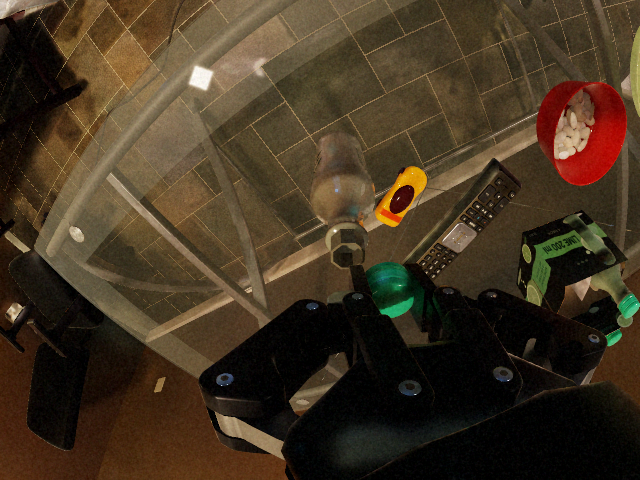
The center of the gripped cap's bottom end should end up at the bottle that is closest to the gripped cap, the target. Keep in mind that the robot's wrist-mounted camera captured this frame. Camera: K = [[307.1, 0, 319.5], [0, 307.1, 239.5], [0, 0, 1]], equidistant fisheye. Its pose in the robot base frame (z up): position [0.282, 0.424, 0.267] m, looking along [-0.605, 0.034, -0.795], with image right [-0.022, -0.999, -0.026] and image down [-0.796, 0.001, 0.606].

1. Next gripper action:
Move the gripped cap 18.6 mm left and 4.4 mm towards the camera. Then guide it straight on.
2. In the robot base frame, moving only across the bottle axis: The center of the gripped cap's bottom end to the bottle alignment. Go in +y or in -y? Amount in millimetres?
+y, 19.1 mm
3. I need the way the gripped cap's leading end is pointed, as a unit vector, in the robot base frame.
[-0.02, 0.02, -1.00]
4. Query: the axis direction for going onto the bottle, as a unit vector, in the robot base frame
[0.00, 0.00, -1.00]
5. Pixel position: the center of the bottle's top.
[347, 256]
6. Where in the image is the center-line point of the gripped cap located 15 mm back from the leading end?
[389, 300]
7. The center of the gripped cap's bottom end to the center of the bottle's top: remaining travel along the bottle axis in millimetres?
17.6 mm
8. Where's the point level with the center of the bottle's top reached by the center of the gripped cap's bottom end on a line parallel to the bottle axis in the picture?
[380, 258]
